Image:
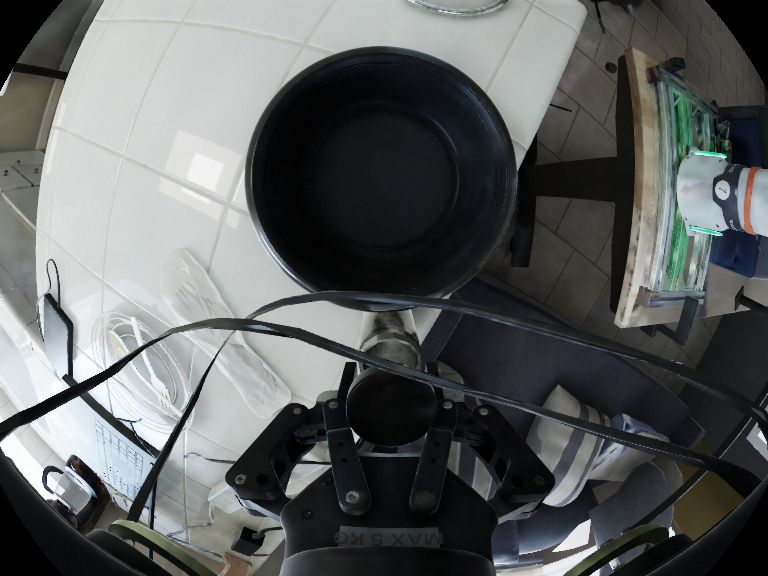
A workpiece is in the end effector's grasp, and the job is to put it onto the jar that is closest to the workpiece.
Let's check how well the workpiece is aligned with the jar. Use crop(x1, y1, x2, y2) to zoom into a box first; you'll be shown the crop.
crop(330, 300, 490, 460)
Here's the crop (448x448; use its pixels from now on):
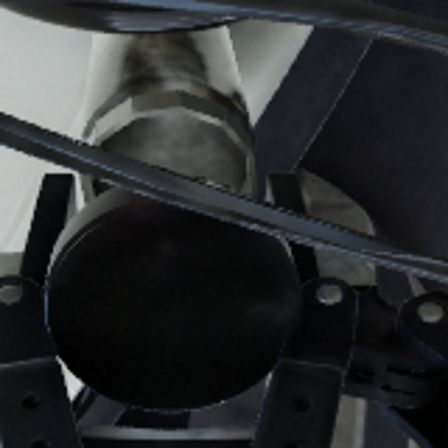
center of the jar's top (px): (169, 185)
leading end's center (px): (171, 284)
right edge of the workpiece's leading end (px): (293, 276)
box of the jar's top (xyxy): [80, 108, 257, 254]
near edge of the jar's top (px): (165, 106)
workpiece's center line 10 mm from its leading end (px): (172, 313)
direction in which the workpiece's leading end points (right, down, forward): [0.00, -0.14, 0.99]
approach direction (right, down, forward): [-0.01, -0.31, 0.95]
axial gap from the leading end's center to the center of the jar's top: 33 mm
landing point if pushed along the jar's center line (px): (167, 185)
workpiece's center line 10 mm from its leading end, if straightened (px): (173, 321)
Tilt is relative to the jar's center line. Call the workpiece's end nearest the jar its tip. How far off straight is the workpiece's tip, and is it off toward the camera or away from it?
10.0°, away from the camera
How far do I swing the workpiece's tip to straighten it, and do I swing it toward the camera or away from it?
10.0°, toward the camera
